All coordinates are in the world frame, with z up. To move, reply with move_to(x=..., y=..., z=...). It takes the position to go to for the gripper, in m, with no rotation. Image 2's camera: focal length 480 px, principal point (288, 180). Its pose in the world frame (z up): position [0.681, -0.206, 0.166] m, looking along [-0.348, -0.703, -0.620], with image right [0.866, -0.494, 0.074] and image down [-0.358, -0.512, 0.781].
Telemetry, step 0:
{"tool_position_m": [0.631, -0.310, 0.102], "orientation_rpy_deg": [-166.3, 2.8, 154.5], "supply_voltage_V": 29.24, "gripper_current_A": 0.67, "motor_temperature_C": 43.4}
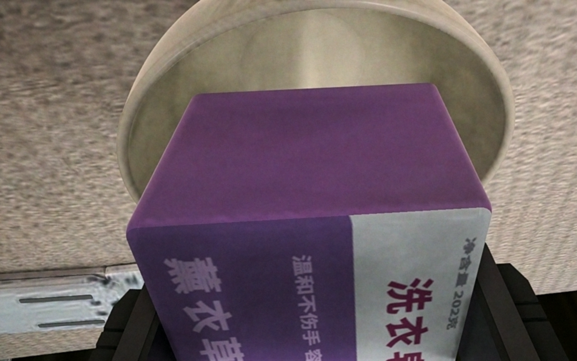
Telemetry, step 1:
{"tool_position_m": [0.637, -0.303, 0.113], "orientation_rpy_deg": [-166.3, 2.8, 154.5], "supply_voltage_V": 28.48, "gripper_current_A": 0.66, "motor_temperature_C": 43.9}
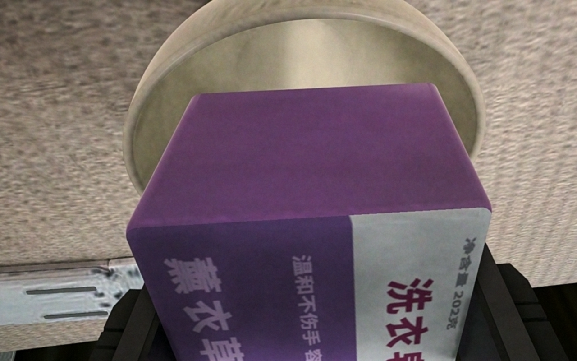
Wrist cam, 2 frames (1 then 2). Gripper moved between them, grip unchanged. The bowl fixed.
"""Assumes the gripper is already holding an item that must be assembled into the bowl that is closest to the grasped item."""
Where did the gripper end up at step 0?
[0.631, -0.310, 0.102]
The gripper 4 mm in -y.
move_to(x=0.637, y=-0.307, z=0.113)
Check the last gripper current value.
0.66 A
